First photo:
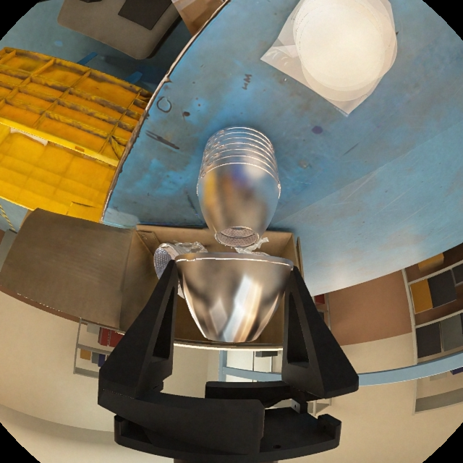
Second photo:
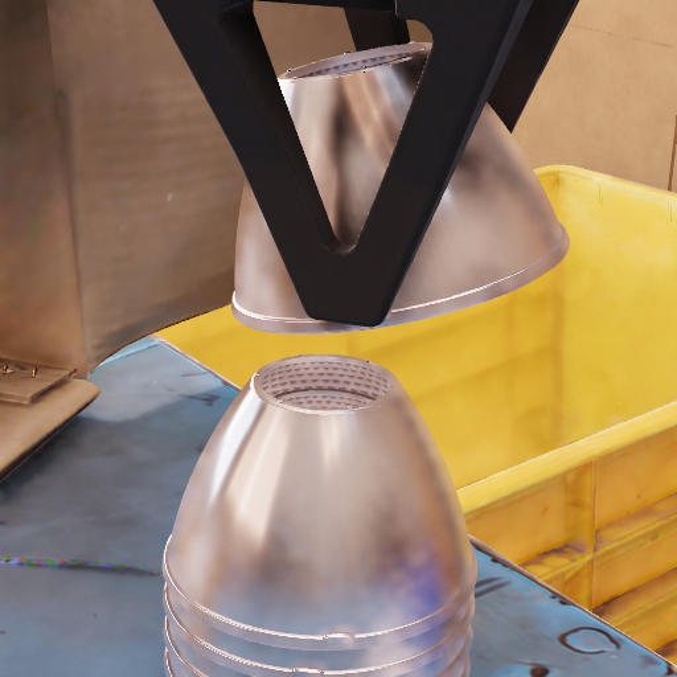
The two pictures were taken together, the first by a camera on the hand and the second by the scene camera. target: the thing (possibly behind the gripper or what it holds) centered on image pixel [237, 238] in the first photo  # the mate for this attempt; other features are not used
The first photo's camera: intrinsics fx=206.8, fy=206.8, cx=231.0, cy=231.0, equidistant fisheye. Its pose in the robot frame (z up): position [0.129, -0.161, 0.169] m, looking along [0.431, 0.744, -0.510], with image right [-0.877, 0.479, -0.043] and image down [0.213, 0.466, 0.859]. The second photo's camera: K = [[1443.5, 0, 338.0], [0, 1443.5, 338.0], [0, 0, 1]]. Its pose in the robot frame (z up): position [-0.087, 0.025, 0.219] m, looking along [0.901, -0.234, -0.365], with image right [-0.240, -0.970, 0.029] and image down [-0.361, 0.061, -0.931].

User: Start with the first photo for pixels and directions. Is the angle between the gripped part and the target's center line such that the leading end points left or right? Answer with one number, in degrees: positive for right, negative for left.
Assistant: 0
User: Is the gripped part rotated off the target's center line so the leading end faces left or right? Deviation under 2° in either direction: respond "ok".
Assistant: ok
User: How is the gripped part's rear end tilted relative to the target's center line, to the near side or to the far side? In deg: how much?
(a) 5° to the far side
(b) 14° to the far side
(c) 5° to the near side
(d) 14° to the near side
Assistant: b
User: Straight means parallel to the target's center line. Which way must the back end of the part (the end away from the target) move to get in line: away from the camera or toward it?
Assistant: Toward it
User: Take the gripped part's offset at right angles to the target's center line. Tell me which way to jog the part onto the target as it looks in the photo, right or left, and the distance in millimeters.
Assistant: Right, 1.5 millimeters
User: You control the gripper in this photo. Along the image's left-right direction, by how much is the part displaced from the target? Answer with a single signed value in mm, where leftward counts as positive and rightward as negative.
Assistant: +1.5 mm
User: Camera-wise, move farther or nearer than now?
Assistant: Farther
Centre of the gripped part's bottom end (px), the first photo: (233, 263)
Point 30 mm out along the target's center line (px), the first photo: (235, 277)
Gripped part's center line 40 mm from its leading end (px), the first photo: (230, 328)
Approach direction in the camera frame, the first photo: [0.04, -0.86, 0.51]
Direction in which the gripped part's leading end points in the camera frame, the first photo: [0.05, -0.96, 0.28]
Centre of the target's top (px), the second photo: (325, 381)
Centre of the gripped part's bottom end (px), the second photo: (399, 273)
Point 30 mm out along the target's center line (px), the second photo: (328, 248)
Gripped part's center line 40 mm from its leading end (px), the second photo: (360, 84)
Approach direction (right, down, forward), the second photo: [-0.03, 0.93, 0.36]
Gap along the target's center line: 0.0257 m
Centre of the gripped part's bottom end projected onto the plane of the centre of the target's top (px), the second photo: (394, 387)
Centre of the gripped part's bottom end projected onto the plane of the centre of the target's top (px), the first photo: (235, 227)
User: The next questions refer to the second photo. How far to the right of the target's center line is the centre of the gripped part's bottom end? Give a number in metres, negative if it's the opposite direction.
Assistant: 0.0149
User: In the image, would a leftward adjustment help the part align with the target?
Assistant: Yes
